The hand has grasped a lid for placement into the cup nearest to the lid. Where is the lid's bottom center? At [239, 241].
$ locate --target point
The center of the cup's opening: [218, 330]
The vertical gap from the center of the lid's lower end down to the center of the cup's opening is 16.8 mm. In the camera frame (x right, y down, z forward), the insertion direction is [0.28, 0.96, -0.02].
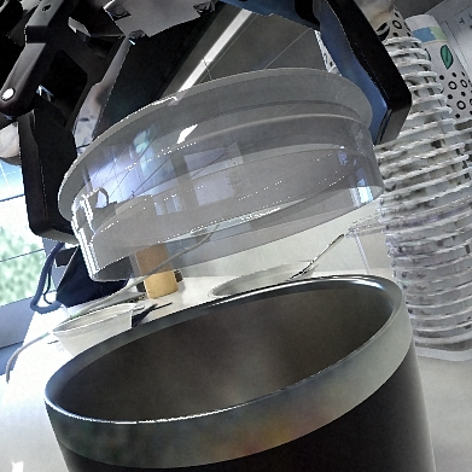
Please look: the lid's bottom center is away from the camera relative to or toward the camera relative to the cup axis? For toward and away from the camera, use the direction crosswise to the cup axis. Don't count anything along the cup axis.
Away
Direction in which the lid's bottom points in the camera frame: [0.26, 0.95, -0.16]
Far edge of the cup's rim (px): [217, 300]
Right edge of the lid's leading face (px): [374, 200]
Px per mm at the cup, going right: 4.6
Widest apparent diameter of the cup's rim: 356 px
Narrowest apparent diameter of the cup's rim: 103 px
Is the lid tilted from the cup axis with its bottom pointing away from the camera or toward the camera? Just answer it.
Toward
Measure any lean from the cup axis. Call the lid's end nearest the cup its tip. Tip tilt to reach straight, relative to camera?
8.0° away from the camera.
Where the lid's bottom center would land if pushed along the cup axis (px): [258, 309]
